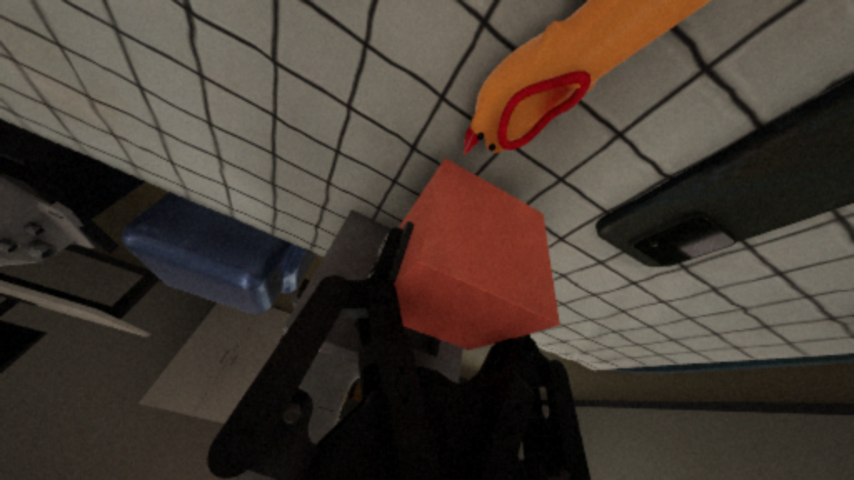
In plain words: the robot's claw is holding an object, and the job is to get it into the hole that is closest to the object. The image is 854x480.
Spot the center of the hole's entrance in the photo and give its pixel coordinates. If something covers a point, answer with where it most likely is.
(409, 300)
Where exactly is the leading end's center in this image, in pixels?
(431, 283)
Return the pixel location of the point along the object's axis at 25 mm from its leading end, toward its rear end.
(449, 268)
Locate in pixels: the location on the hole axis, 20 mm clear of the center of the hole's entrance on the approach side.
(418, 292)
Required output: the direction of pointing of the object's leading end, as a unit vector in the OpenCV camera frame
[-0.44, 0.50, 0.75]
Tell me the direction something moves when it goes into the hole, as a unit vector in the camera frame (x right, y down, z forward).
[-0.43, 0.49, 0.76]
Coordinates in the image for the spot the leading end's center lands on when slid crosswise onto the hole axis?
(436, 277)
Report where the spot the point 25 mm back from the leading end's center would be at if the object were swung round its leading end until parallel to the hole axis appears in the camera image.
(449, 268)
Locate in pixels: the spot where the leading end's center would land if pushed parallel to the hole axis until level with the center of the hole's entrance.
(404, 305)
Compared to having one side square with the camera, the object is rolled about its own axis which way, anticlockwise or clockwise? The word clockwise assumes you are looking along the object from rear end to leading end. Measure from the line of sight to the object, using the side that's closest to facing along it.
anticlockwise
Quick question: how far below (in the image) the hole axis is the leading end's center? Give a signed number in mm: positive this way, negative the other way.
5.0
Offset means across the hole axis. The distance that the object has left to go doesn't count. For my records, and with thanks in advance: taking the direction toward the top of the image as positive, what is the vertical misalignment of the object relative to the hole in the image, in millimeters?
-5.0 mm
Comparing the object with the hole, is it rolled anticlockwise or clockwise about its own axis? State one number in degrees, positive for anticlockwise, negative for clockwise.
1
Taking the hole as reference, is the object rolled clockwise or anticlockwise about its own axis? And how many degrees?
1 degree anticlockwise
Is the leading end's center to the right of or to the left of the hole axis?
left
